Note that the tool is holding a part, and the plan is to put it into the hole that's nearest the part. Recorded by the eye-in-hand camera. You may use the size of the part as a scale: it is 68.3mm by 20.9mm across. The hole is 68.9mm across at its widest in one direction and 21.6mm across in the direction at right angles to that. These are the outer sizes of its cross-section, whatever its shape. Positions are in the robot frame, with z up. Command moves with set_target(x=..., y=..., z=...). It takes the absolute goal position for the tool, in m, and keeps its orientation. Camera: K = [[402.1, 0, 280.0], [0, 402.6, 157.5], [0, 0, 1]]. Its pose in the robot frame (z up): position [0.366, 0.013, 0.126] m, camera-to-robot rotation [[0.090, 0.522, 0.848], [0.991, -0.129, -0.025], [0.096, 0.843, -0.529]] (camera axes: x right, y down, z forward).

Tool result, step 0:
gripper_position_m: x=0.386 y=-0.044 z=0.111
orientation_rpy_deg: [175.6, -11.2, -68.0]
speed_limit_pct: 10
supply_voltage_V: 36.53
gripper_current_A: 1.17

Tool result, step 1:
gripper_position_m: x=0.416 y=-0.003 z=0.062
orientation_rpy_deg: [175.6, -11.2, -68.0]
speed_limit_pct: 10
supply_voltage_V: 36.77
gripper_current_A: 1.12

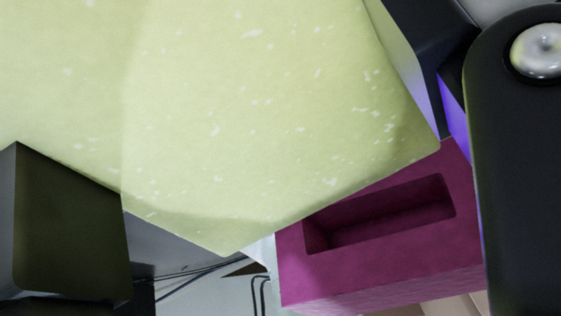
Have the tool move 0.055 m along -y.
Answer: set_target(x=0.416, y=-0.058, z=0.062)
